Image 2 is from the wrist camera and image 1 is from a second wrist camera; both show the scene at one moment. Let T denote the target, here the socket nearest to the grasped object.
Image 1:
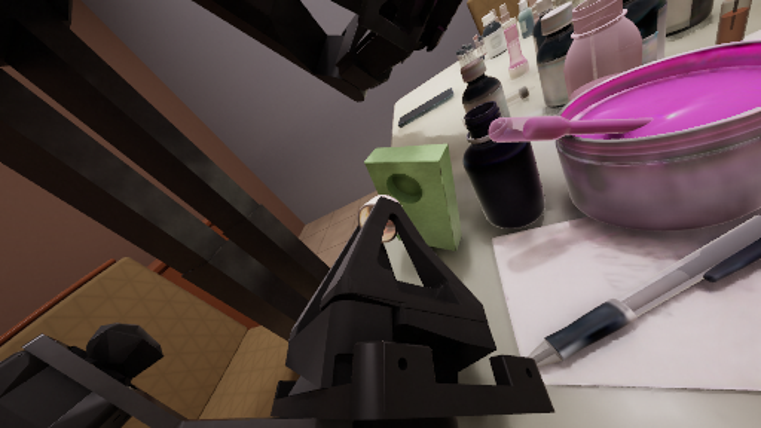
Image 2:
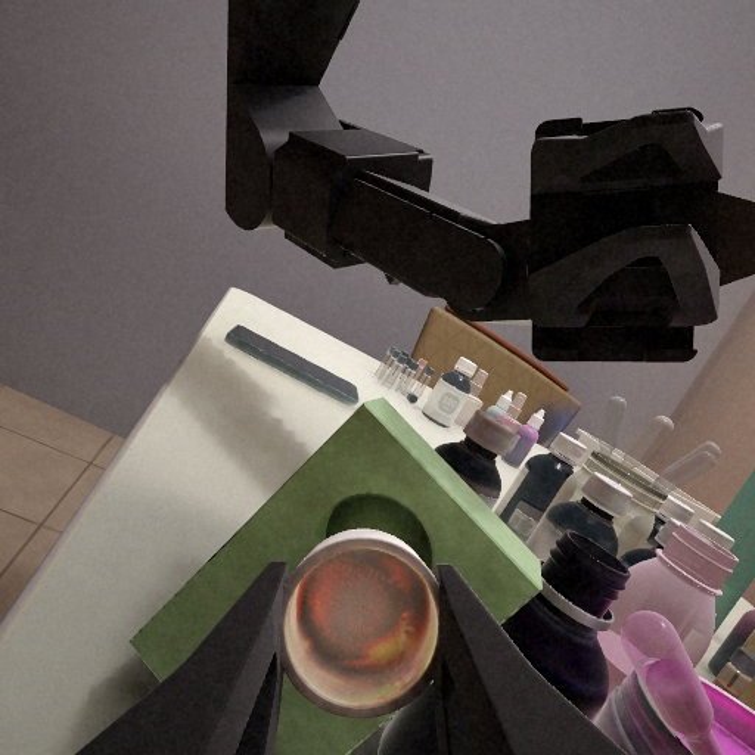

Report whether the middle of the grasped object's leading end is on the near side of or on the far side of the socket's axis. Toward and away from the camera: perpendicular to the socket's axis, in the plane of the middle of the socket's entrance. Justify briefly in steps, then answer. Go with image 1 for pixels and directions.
Image 1: leading end at [387, 212], socket at [403, 189]
Image 2: leading end at [362, 600], socket at [371, 554]
Let g be the gap along the axis, d the offset away from image 1's camera, and s the offset to the right in image 1
s ≈ -1.5 mm
In image 1 it looks 19.9 mm out along the axis: 0.75 g + 0.67 d = 19.9
In image 2 it looks 4.1 mm across the axis (right is positive): -0.73 d + 0.68 s = 4.1
Solving: g = 32.8 mm, d = -7.0 mm
So: Near side

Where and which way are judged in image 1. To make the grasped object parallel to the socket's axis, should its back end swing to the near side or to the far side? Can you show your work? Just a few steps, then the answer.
Leading end at [387, 212]
10 mm back along its center line: [380, 219]
If it were straight, that would be at [380, 222]
The difference has a component of 2.2 px to the near side
At about 0.79 px/mm, that's 2.2 / 0.79 = 2.8 mm
Its back end leans asin(2.8 / 10) = 16° that way, so its leading end points to the far side
So: Far side
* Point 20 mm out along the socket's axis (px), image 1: [393, 206]
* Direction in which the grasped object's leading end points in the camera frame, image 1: [0.44, -0.49, 0.75]
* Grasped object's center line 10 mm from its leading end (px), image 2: [362, 616]
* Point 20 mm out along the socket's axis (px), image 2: [348, 583]
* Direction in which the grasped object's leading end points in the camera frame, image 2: [-0.02, 0.10, 0.99]
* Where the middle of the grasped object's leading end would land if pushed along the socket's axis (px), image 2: [398, 547]
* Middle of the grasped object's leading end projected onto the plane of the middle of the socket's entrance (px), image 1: [405, 182]

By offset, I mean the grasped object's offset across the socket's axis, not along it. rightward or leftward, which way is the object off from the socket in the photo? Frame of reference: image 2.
rightward

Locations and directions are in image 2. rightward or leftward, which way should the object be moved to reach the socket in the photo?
leftward
